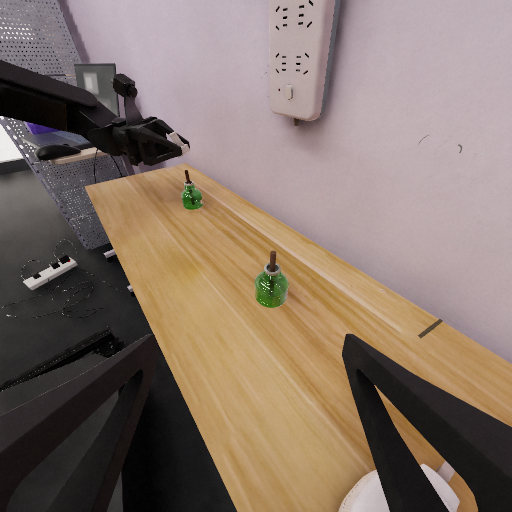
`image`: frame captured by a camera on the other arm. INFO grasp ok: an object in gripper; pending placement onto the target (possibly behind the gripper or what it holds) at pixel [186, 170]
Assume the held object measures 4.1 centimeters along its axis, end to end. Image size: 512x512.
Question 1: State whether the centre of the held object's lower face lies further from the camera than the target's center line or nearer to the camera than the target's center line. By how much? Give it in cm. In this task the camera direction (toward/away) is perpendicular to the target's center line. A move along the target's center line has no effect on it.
Can't tell exactly from this view: somewhere between 1.2 cm nearer and 1.3 cm further. I'd look again from closer, or from another side.
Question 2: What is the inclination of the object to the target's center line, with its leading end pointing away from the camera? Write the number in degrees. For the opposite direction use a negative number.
-9
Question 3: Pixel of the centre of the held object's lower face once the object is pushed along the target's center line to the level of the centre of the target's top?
(187,169)
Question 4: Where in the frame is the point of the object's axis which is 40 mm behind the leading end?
(172,133)
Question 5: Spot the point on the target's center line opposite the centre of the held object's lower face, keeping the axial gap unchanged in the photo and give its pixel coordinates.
(182,154)
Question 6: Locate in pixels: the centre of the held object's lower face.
(184,154)
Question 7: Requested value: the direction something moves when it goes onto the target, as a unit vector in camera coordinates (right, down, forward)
[0.01, 0.75, 0.66]
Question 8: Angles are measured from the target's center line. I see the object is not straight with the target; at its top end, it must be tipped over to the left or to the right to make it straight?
It must be tipped to the right.
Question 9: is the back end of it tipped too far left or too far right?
left
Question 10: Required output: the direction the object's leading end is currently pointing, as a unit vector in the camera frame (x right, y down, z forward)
[0.39, 0.71, 0.58]
